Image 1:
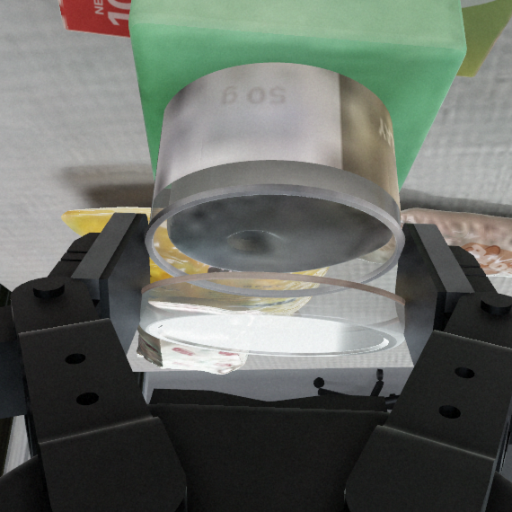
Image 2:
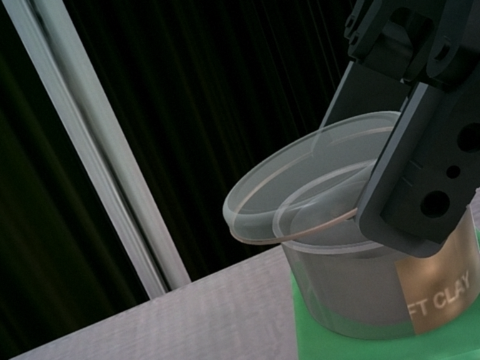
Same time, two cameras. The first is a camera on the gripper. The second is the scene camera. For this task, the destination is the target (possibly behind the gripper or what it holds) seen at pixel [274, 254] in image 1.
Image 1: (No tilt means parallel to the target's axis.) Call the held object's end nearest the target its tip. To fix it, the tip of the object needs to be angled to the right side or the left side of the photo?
It needs to be angled to the left side.
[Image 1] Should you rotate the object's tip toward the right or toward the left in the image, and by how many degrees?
Toward the left, 2.2°
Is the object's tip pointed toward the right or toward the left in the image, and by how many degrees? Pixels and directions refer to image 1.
Toward the right, 2.2°
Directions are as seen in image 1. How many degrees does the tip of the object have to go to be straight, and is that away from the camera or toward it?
8.0°, away from the camera
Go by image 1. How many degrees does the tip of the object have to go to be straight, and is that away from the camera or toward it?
8.0°, away from the camera
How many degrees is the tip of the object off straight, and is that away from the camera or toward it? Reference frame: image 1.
8.0°, toward the camera
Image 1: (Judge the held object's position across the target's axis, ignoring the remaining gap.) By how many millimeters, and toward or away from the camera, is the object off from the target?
10.3 mm away from the camera.
